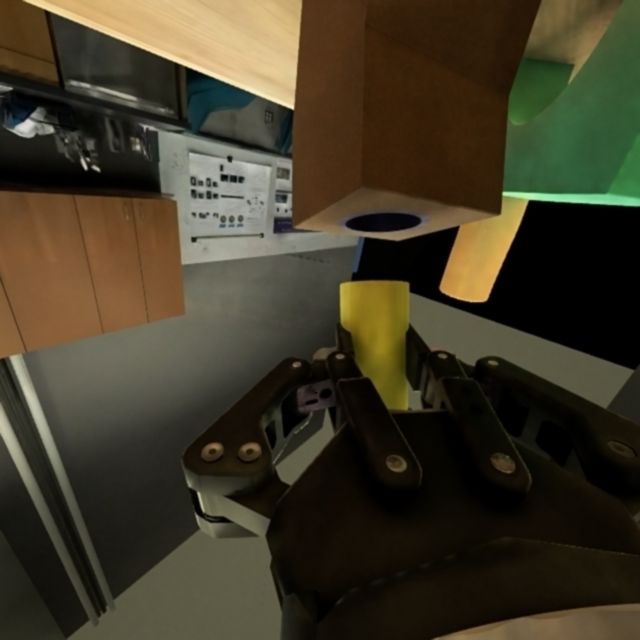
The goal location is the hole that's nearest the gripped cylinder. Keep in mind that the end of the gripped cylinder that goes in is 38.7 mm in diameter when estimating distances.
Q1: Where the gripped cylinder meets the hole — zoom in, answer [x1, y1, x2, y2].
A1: [260, 160, 530, 430]
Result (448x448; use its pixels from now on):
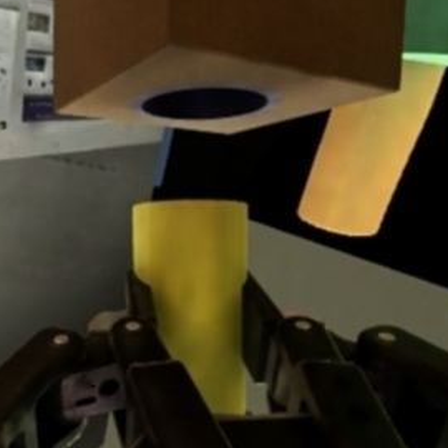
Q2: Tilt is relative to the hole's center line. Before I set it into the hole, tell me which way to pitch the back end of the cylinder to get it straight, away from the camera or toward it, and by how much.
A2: Away from the camera by 3°
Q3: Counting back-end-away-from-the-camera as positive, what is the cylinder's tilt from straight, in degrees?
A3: -3 degrees
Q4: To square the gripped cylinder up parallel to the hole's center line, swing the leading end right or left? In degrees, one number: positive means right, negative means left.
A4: 1
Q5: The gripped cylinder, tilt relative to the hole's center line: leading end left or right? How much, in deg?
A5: 1 degree left
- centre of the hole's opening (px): (203, 105)
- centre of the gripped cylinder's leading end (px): (188, 205)
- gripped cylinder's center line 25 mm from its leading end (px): (188, 279)
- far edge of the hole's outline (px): (202, 119)
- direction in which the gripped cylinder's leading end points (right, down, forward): [0.00, -1.00, -0.04]
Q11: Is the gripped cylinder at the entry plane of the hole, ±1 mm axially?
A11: no
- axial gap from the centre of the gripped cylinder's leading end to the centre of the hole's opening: 32.7 mm
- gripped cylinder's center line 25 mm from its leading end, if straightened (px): (186, 278)
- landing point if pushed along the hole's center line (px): (191, 106)
